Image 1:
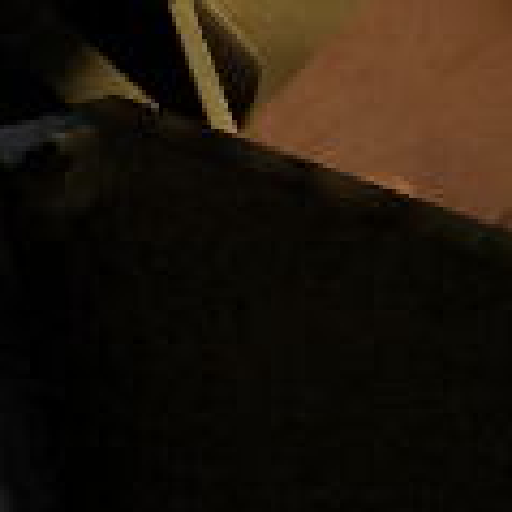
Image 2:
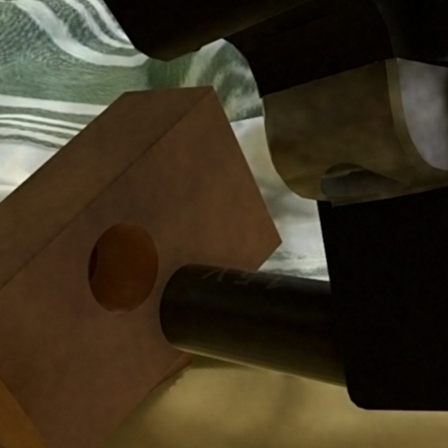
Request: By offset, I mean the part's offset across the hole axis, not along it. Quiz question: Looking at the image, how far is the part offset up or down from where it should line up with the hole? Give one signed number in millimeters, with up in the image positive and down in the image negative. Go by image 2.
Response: -4.1 mm

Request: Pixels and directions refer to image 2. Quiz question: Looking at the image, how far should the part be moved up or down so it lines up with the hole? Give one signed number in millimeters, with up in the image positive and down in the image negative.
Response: +4.1 mm

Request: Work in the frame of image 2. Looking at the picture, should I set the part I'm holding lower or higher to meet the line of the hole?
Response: higher

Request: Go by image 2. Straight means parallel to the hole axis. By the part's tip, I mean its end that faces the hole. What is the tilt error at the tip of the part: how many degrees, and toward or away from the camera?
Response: 6° toward the camera

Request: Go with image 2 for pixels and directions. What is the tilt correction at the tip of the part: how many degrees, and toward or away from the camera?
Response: 6° away from the camera

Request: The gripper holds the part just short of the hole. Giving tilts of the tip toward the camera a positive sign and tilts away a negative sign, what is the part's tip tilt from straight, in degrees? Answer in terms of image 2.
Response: +6°

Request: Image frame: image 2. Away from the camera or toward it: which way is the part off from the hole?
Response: away

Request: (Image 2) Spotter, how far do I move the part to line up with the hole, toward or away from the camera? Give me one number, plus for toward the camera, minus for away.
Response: +4.8 mm

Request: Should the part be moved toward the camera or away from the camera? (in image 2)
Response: toward the camera
